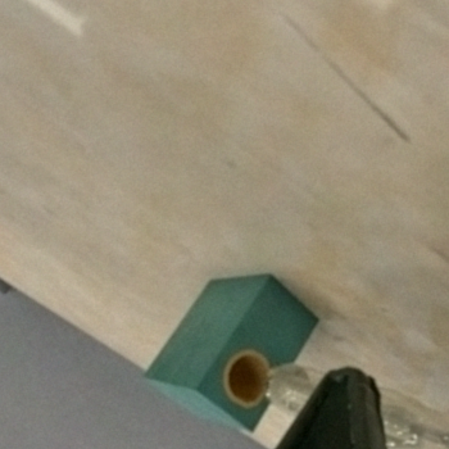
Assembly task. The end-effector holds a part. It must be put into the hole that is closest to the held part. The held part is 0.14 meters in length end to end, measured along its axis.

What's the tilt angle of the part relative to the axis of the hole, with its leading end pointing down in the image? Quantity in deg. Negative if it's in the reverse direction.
-4
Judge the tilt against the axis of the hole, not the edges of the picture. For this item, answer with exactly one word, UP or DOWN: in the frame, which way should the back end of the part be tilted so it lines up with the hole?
UP
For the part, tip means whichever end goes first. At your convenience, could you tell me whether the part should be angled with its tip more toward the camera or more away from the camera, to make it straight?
Toward
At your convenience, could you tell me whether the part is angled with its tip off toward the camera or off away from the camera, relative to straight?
Away
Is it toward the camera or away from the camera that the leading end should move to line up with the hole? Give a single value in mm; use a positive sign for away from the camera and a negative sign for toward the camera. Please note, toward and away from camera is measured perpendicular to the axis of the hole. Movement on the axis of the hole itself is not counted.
6.4
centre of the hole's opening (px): [248, 378]
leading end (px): [280, 384]
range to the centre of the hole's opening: 20.3 cm
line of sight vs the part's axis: 32 degrees
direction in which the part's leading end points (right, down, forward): [-0.53, -0.04, 0.85]
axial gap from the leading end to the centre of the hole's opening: 28.9 mm
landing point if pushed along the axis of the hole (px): [232, 376]
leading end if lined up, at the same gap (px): [297, 387]
